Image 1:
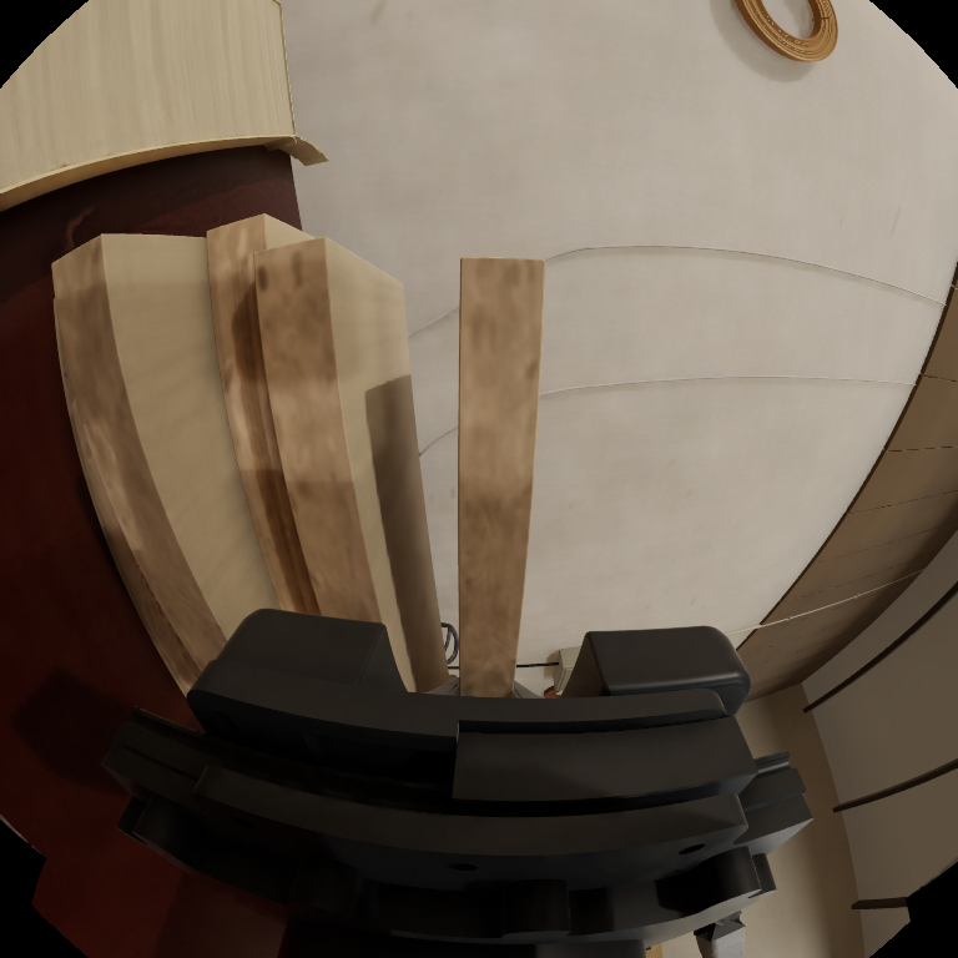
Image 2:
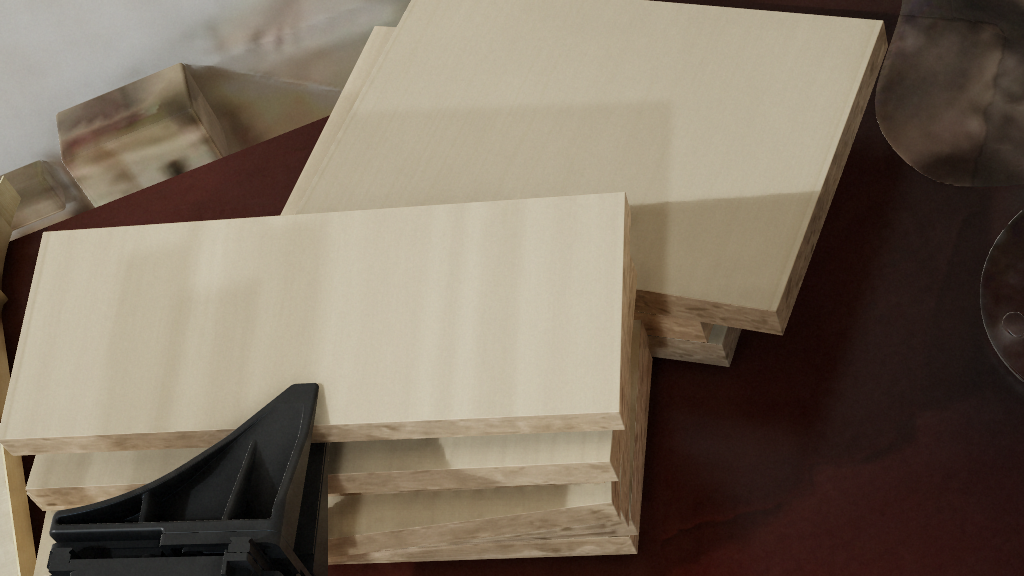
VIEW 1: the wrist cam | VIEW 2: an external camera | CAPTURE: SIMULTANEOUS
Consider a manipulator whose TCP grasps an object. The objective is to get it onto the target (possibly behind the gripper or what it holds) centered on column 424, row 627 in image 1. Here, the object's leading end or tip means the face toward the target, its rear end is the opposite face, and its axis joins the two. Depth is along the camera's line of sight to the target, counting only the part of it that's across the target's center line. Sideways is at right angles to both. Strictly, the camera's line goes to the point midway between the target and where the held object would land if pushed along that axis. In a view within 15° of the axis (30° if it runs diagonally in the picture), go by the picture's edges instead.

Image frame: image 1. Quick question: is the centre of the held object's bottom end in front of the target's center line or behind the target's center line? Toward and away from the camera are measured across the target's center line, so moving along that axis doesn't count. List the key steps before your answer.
Image 1: leading end at (471, 623), target at (424, 627)
Image 2: leading end at (321, 334), target at (324, 371)
Let g be the gap along the axis, d the offset away from image 1's camera, and s the offset downward in image 1
s ≈ -0.5 mm
In image 1 it looks 20.9 mm out along the axis: 0.99 g + 0.14 d = 20.9
In image 2 it looks 8.3 mm across the axis (right is positive): 0.97 d + 0.24 s = 8.3
Solving: g = 19.9 mm, d = 8.7 mm
Answer: Behind

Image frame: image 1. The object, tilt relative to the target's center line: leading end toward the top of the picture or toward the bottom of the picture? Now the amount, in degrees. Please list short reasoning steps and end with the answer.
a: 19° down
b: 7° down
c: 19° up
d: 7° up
Leading end at (471, 623)
10 mm back along its center line: (494, 624)
If it were straight, that would be at (494, 622)
The difference has a component of 2.8 px toward the bottom of the picture
At about 2.24 px/mm, that's 2.8 / 2.24 = 1.2 mm
Its rear end leans asin(1.2 / 10) = 7° that way, so its leading end points toward the top of the picture
Answer: d

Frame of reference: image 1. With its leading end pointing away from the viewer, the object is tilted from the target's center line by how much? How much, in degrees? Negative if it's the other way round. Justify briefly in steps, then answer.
If it were straight, the object would be seen about 88° from end-on
It's seen about 87° from end-on
Its rear end leans 88 - 87 = 1° toward the viewer, so its leading end points away from the viewer
Answer: 1

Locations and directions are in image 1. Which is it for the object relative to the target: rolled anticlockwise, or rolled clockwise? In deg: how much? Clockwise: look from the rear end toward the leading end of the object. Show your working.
Across its leading end, its midline runs from (469, 771) to (477, 276)
Matched to the target, that would run from (469, 777) to (478, 278)
So it's rolled about 2° anticlockwise
Answer: 2° anticlockwise
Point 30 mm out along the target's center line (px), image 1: (495, 623)
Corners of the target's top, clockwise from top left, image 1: (325, 233), (403, 283), (456, 720), (456, 861)
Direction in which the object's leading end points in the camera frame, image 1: [-1.00, -0.04, 0.05]
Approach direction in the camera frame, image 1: [-1.00, 0.07, -0.01]
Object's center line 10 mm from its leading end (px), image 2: (315, 322)
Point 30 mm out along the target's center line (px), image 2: (300, 334)
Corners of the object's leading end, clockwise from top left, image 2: (57, 250), (631, 211), (625, 430), (12, 456)
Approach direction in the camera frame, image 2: [0.27, 0.59, 0.76]
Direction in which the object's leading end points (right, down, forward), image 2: [0.20, 0.51, 0.83]
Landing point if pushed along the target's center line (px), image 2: (337, 358)
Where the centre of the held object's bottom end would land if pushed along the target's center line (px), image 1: (426, 625)

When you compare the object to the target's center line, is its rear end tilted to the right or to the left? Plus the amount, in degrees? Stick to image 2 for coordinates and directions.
1° right

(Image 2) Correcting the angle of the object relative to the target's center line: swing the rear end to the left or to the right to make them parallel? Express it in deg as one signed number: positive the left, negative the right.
1

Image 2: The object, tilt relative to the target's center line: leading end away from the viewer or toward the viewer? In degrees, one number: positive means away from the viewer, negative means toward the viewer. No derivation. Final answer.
7
